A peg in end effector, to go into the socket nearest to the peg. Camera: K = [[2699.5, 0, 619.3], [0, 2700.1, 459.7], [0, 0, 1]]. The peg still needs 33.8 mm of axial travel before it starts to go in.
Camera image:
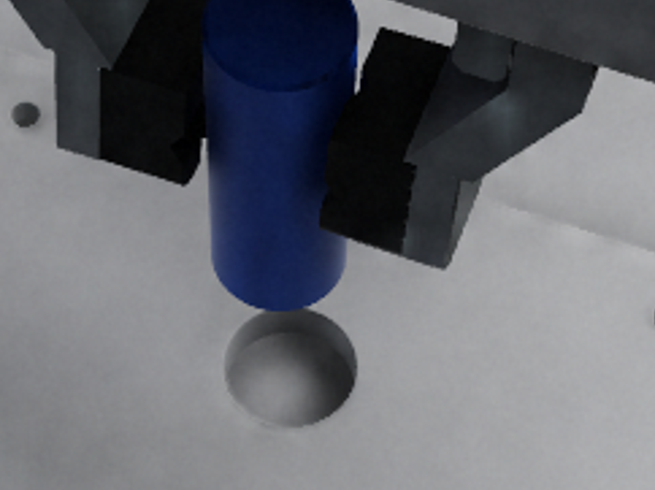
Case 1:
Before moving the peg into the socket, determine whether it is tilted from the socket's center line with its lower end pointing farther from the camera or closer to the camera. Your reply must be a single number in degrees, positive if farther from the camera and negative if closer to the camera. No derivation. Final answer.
-1
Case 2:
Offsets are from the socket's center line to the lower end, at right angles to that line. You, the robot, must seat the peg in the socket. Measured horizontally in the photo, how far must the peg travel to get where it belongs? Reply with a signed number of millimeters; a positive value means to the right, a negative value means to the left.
+1.1 mm
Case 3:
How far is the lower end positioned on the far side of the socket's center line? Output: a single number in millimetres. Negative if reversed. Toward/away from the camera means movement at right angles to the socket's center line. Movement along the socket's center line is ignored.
-1.3
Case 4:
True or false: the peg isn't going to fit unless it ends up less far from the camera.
False
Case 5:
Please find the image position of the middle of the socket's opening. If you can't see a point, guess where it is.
(289, 366)
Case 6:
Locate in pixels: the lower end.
(279, 253)
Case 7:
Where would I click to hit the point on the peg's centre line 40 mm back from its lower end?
(280, 70)
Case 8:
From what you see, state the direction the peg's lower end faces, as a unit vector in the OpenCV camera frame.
[-0.12, 0.41, 0.90]
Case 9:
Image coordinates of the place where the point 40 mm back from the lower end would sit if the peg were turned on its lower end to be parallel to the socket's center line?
(275, 75)
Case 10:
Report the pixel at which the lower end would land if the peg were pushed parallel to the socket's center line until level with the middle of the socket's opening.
(281, 375)
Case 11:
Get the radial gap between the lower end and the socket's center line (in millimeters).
1.7 mm
